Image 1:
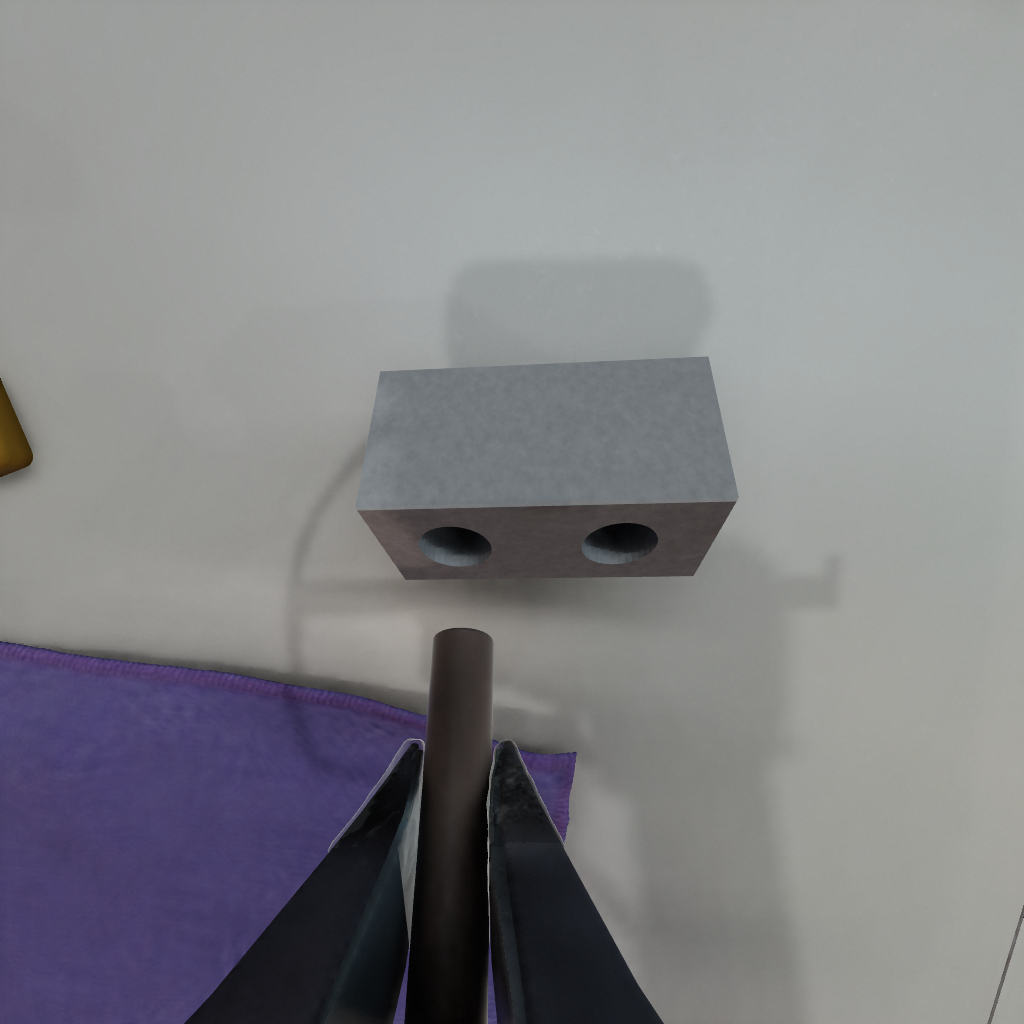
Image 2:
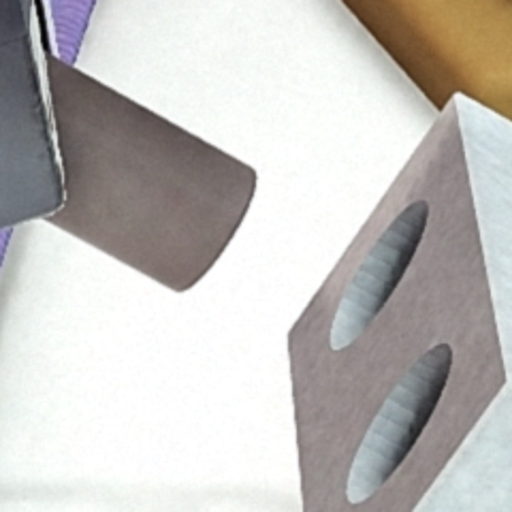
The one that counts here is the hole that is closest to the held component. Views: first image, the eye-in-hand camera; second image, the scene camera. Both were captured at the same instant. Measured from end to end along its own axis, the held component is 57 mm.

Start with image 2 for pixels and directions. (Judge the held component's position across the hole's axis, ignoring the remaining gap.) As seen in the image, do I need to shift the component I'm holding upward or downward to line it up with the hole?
upward
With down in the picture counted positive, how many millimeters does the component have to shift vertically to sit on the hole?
-4.3 mm
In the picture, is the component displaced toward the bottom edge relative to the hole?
Yes
